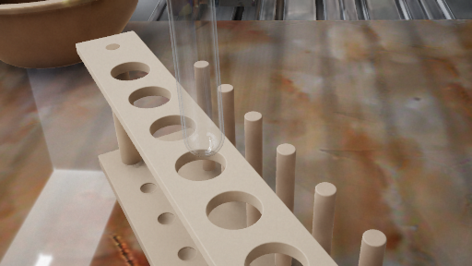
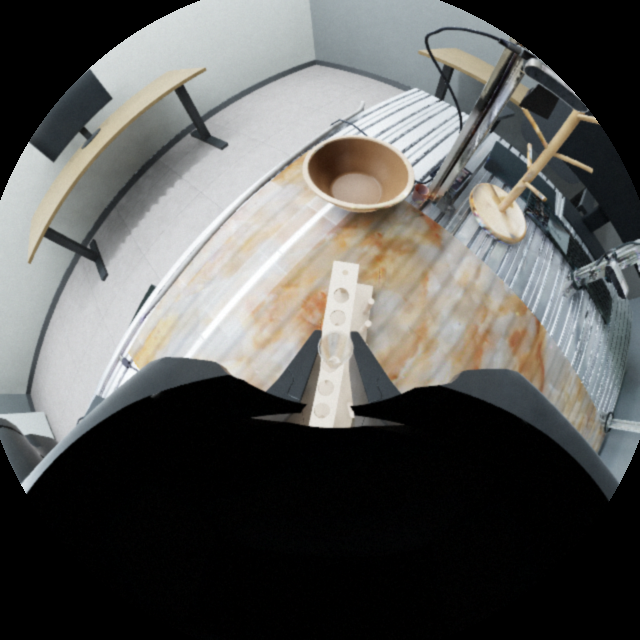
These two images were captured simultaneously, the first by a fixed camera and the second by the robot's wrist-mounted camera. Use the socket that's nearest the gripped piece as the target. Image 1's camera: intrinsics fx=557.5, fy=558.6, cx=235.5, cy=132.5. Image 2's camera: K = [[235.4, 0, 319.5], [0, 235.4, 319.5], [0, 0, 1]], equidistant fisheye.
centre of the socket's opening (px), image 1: [200, 164]
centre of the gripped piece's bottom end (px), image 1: [205, 153]
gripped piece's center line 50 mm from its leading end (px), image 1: [193, 32]
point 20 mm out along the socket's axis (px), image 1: [197, 121]
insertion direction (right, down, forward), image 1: [0.03, 0.82, 0.57]
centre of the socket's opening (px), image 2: [330, 364]
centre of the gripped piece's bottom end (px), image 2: [333, 362]
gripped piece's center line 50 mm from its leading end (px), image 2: [334, 360]
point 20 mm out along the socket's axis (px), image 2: [329, 365]
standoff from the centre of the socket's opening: 1 mm
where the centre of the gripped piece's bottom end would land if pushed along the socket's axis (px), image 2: [333, 362]
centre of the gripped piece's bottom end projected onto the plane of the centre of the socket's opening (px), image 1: [205, 156]
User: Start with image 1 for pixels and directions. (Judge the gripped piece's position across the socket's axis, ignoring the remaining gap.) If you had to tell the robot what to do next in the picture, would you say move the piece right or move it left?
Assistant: I'd say move it left.
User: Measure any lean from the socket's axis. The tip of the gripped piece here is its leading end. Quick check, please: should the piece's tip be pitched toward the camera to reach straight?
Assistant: No
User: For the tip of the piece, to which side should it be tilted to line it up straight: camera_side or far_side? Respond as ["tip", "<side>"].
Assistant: ["tip", "far_side"]
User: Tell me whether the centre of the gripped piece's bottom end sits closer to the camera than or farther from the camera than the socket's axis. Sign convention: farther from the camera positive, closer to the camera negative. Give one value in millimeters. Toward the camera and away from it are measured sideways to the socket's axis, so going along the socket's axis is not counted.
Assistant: +5
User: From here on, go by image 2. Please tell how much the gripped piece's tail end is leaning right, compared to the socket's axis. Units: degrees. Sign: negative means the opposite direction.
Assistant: +1
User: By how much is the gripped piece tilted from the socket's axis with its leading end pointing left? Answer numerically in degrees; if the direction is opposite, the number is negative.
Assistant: +1
